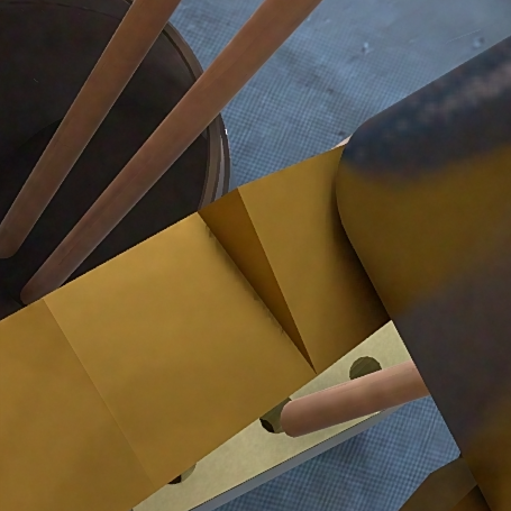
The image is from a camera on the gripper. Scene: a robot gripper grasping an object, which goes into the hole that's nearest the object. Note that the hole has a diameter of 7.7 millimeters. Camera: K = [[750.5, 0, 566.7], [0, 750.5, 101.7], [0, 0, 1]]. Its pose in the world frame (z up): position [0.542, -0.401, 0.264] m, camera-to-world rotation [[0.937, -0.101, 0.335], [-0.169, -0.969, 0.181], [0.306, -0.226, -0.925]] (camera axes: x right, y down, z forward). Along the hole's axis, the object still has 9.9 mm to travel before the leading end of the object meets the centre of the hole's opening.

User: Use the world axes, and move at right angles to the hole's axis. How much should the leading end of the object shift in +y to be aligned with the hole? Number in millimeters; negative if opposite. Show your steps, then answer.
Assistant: Move right ≈ -1.2 mm, along [0.92, -0.36, -0.17]
Move down in the image ≈ -3.0 mm, along [-0.28, -0.88, 0.37]
y: -1.2 × -0.36 + -3.0 × -0.88 = 3.1 mm
Answer: 3.1
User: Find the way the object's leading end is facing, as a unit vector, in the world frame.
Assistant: [-0.66, -0.17, -0.73]
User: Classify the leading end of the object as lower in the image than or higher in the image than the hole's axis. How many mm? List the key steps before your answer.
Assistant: Leading end at [292, 419], hole at [278, 414]
Gap along the axis ≈ 9.9 mm
Pushed straight in, it lands at [281, 430]
Its miss has a component of 15.4 px down in the image
Scale that way ≈ 5.2 px/mm
Offset = 15.4 / 5.2 = 3.0 mm
Answer: 3.0 mm lower
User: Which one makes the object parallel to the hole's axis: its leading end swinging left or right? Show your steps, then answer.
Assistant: Leading end at [292, 419]
20 mm back along its center line: [364, 396]
If it were straight, that would be at [319, 394]
The difference has a component of 46.5 px right
At about 5.46 px/mm, that's 46.5 / 5.46 = 8.5 mm
Its tail end leans asin(8.5 / 20) = 25° that way, so its leading end points left
Answer: right
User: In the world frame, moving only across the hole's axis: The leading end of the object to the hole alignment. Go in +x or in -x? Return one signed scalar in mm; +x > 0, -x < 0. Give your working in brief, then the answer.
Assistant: Move right ≈ -1.2 mm, along [0.92, -0.36, -0.17]
Move down in the image ≈ -3.0 mm, along [-0.28, -0.88, 0.37]
x: -1.2 × 0.92 + -3.0 × -0.28 = -0.3 mm
Answer: -0.3
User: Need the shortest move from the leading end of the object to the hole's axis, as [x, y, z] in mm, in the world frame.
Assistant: [-0.3, 3.1, -0.9]
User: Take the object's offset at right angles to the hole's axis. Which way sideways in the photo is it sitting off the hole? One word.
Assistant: right
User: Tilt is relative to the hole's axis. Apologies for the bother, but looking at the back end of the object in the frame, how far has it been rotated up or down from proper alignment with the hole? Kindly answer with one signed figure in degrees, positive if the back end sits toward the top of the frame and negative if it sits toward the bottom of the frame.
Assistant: +4°
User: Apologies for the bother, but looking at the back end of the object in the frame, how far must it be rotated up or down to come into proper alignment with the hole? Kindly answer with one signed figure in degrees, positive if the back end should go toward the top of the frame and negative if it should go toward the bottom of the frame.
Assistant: -4°
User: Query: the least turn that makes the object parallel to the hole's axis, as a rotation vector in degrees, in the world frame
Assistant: [-4, -24, 9]
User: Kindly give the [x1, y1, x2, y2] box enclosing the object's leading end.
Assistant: [278, 401, 307, 438]
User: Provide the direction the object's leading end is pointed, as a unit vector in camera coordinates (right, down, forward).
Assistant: [-0.82, 0.40, 0.42]
